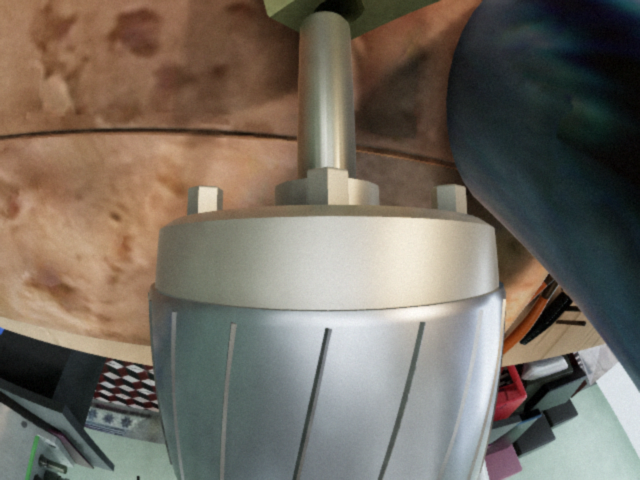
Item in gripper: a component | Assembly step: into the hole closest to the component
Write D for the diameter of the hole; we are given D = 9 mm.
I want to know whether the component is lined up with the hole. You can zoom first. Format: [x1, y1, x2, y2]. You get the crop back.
[230, 0, 460, 230]
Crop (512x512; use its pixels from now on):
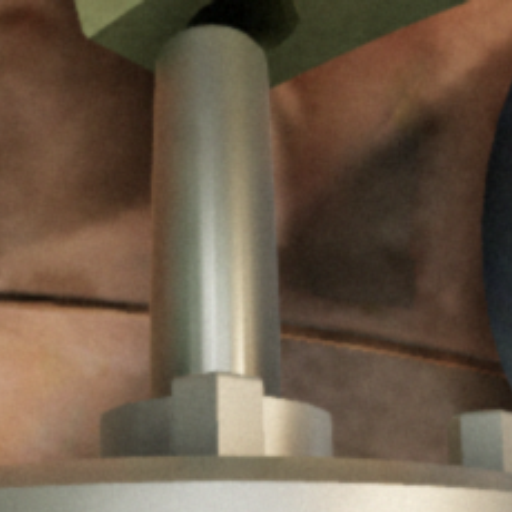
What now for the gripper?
Swing the component's tail end 13 degrees to the right and 8 degrees away from the viewer, pivoting on its leading end. Move the component 2.9 mm to the right and 1.3 mm away from the viewer. Then push it straight in.
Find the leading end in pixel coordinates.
(211, 54)
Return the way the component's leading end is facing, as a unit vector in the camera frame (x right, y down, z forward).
[0.00, -1.00, 0.04]
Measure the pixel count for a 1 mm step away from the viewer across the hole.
7.4
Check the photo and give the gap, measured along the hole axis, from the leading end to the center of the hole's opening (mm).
2.6 mm
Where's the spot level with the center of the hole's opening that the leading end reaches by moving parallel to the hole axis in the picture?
(202, 29)
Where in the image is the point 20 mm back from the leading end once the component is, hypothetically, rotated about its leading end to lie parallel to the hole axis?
(291, 296)
